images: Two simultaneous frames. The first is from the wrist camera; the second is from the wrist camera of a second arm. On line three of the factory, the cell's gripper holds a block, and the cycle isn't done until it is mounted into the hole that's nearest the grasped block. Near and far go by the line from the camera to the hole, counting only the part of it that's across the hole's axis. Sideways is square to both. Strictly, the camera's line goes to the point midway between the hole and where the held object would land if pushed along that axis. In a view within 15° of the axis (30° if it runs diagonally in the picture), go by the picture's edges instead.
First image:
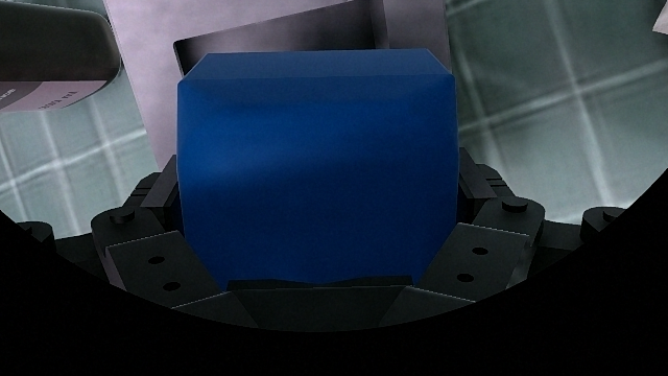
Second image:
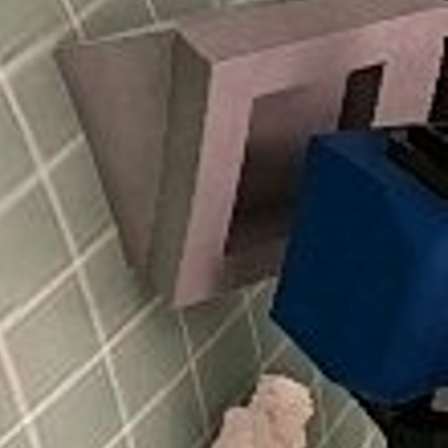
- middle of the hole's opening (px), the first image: (301, 118)
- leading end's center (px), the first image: (320, 158)
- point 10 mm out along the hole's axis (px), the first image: (306, 127)
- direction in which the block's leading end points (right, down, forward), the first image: [-0.02, -0.37, 0.93]
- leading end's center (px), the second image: (349, 220)
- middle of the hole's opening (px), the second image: (306, 162)
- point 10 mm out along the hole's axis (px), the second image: (322, 180)
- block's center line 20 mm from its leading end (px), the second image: (386, 251)
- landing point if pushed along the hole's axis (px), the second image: (301, 162)
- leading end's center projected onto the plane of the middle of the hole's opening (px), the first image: (300, 127)
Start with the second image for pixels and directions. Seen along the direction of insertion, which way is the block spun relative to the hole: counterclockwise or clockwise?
It's spun clockwise.
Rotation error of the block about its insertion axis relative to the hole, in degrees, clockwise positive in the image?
+10
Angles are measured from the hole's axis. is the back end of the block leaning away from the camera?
no
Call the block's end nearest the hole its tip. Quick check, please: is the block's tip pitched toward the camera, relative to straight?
No
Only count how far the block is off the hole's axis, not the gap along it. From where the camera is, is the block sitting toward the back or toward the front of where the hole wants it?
front
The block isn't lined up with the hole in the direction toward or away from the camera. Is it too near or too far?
Too near
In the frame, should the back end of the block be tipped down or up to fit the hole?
down
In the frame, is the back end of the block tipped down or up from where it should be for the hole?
up
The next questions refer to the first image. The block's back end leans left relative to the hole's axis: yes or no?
yes
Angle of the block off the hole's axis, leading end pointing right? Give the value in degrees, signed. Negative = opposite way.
12
